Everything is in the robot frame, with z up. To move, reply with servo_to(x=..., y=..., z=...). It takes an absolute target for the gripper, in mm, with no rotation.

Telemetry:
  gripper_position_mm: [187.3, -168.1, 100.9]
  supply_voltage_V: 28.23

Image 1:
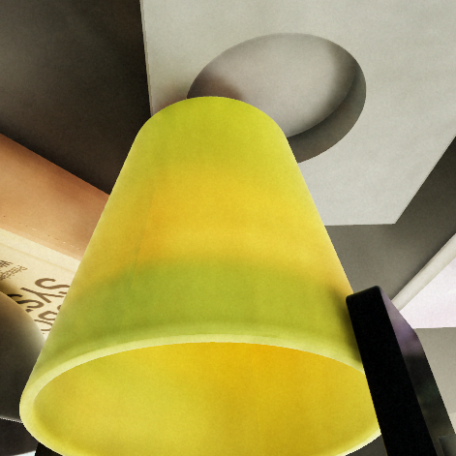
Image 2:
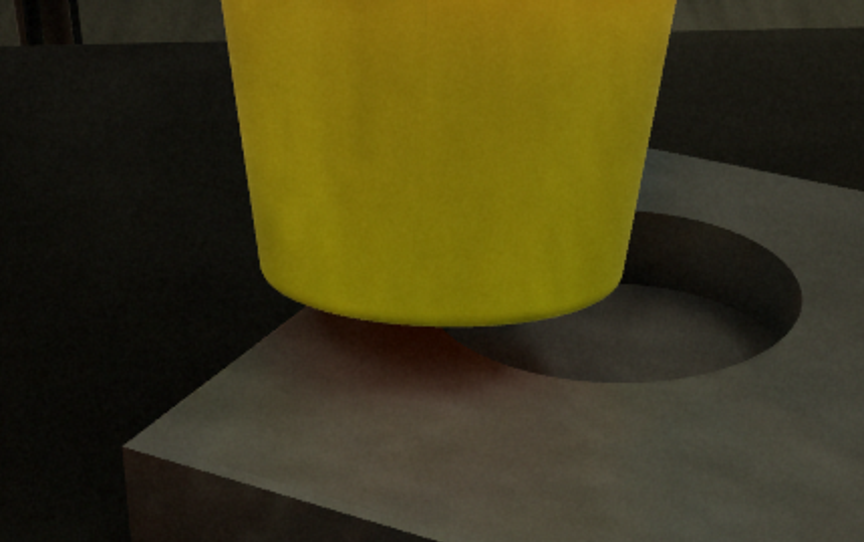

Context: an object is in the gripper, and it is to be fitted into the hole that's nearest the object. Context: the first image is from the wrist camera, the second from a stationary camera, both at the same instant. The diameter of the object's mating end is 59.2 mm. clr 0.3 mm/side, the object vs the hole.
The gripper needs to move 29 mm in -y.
servo_to(x=187.3, y=-197.1, z=100.9)
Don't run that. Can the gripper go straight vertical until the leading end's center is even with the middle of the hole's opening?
servo_to(x=187.3, y=-168.1, z=95.0)
